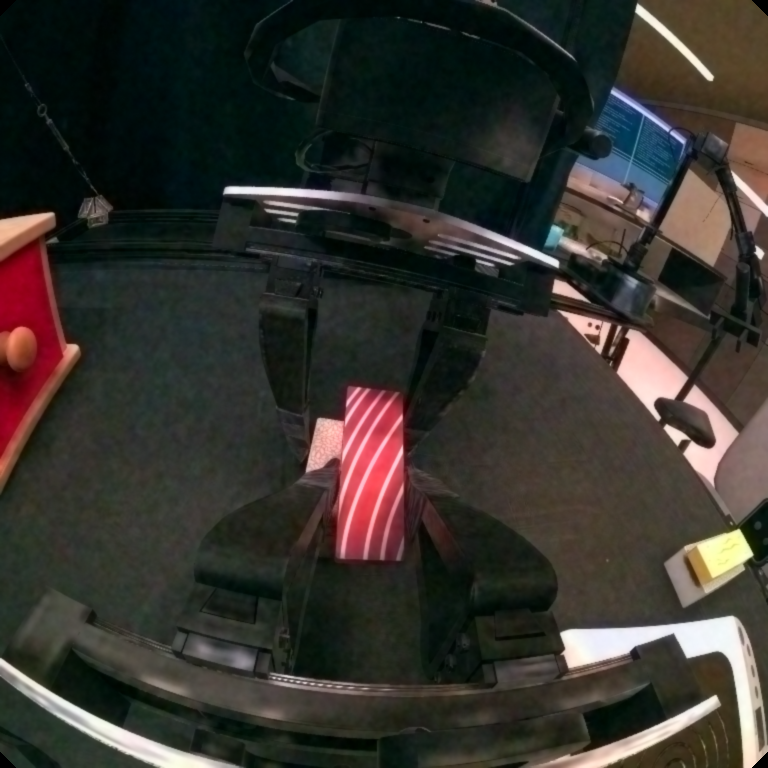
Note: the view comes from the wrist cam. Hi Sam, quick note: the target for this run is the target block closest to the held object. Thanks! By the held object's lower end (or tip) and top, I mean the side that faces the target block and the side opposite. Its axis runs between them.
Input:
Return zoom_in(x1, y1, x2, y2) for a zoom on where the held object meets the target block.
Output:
zoom_in(160, 350, 430, 620)
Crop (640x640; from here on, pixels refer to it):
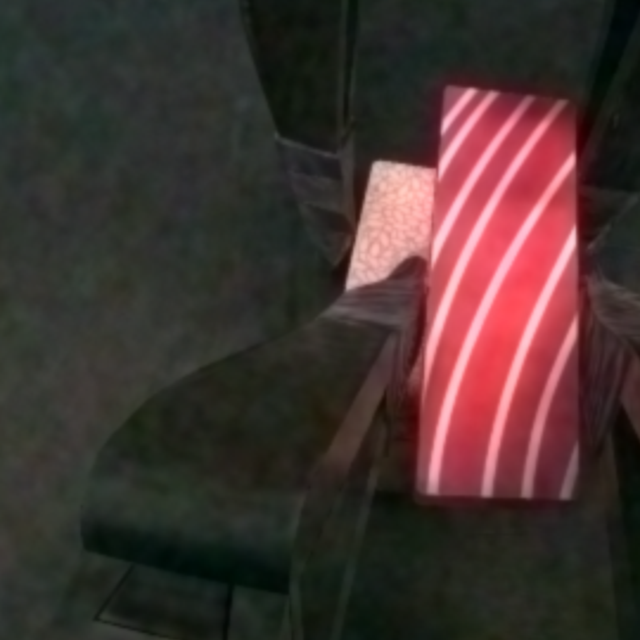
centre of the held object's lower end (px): [498, 296]
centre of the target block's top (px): [440, 283]
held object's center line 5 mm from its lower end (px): [501, 284]
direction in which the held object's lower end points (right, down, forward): [-0.16, 0.62, 0.77]
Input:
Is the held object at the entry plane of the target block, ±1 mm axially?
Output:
no
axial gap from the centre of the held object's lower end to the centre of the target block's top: 13.2 mm
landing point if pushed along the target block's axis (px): [484, 338]
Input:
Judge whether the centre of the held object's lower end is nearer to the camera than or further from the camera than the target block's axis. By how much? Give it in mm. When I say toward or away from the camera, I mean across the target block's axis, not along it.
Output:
nearer, 10.2 mm
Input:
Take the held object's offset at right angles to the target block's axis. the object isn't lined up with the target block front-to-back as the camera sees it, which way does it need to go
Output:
back, away from the camera
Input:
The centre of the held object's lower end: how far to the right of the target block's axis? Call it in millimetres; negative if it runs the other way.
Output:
+10.8
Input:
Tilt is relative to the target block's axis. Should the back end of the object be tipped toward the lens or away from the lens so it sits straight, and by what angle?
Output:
Away from the lens, 14°
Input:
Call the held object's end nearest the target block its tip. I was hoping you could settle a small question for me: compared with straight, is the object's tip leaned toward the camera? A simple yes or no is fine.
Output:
No
